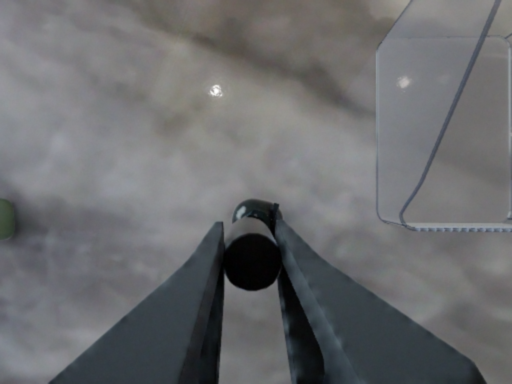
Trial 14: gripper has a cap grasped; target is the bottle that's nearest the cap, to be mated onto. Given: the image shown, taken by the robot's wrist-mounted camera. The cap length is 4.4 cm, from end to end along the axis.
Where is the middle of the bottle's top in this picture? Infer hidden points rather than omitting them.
(252, 232)

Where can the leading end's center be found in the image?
(248, 239)

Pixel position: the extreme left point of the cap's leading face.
(225, 240)

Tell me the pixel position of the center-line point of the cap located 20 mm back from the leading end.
(250, 248)

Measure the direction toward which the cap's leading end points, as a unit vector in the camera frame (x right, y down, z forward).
[-0.05, -0.01, 1.00]

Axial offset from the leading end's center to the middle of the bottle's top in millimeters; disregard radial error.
Unclear from nearly end-on: probably 0 to 16 mm. A side view would help.

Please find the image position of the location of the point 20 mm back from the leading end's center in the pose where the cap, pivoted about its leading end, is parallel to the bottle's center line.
(244, 247)

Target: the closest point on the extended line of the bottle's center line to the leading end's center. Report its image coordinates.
(251, 233)

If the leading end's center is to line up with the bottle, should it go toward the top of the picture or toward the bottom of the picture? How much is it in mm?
3.0 mm up

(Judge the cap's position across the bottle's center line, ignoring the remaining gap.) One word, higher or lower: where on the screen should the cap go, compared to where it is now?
higher

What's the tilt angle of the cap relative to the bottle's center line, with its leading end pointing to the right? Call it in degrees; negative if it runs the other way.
-6

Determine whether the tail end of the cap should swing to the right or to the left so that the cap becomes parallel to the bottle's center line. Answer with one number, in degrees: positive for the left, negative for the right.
+6
